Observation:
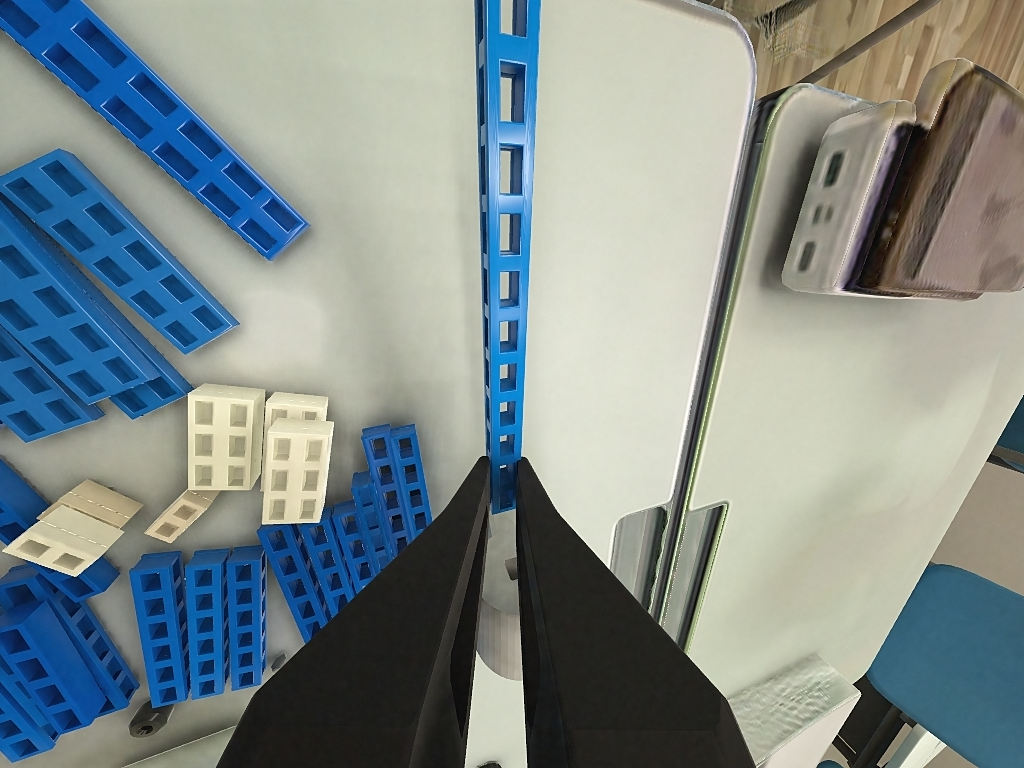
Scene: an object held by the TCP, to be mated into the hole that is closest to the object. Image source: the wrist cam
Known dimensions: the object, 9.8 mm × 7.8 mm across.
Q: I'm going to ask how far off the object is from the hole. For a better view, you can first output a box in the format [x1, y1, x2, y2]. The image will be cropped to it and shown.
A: [360, 380, 630, 650]
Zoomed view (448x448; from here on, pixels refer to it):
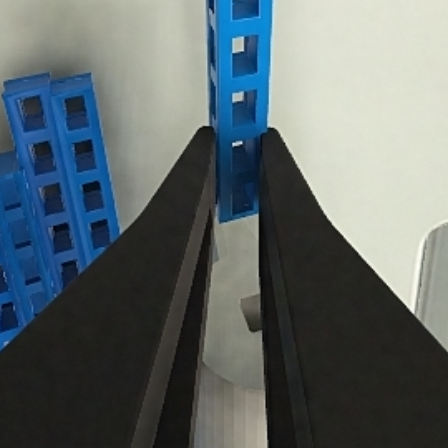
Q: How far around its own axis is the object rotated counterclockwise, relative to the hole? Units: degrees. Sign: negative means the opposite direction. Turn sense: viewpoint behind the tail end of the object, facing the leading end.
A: -1
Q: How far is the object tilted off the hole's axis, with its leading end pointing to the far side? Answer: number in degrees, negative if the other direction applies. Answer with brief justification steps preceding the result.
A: Leading end at (237,204)
30 mm back along its center line: (237,92)
If it were straight, that would be at (237,78)
The difference has a component of 12.5 px to the near side
At about 2.46 px/mm, that's 12.5 / 2.46 = 5.1 mm
Its tail end leans asin(5.1 / 30) = 10° that way, so its leading end points to the far side
=> 10
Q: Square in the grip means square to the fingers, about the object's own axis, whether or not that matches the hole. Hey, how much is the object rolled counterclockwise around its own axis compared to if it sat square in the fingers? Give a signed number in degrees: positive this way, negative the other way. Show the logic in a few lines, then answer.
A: Across its leading end, its midline runs from (214,210) to (258,198)
Square in the fingers, that would run from (214,204) to (259,204)
So it's rolled about 19° counterclockwise
=> 19
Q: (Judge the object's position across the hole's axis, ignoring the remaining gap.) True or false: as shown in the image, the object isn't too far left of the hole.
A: False
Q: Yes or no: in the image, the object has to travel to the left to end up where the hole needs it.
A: No
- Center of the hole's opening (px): (267,309)
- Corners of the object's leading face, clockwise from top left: (210,196), (252,185), (264,213), (219,224)
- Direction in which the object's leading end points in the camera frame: [-0.02, 0.87, 0.49]
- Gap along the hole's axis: 29.7 mm
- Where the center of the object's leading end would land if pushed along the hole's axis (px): (236,309)
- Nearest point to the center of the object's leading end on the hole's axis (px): (270,204)
